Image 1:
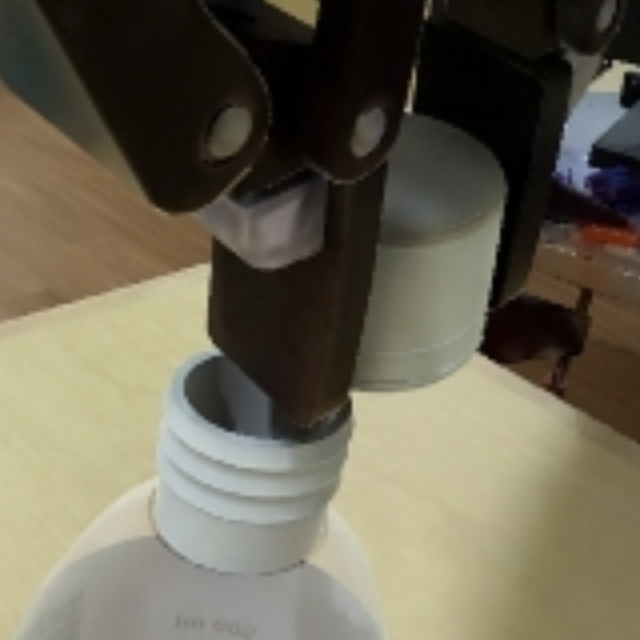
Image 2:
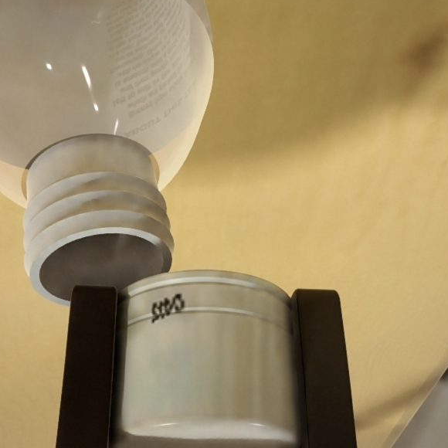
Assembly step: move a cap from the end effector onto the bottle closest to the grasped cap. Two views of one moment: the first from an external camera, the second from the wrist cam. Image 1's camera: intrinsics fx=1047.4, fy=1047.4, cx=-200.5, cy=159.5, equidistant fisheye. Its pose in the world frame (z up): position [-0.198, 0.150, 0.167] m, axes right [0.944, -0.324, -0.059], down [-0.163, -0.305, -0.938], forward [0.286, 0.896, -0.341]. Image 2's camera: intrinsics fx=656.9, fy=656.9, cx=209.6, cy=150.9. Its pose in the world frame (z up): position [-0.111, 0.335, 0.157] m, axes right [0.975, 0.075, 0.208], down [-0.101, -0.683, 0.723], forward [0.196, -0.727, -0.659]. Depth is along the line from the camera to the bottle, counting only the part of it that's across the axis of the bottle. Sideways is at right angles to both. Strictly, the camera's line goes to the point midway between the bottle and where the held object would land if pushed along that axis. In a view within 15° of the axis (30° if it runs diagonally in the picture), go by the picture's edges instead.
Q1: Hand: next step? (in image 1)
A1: Tilt the cap's rear end 2.6° right and 12.0° to the far side, pivoting on its leading end. Shift the cap 0.0130 m left and 0.0104 m to the near side. Then guide it straight on.
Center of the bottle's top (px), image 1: [262, 392]
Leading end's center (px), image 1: [371, 313]
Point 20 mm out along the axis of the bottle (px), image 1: [283, 256]
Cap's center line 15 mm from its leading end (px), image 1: [383, 221]
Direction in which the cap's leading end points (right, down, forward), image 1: [0.20, 0.86, 0.48]
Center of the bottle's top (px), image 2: [102, 270]
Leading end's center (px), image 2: [202, 310]
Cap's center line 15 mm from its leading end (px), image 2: [202, 397]
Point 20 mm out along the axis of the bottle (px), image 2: [115, 377]
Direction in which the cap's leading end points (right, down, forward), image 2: [-0.01, -0.79, 0.61]
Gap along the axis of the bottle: 0.0090 m
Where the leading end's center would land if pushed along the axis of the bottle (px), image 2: [192, 267]
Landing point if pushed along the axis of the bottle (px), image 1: [360, 369]
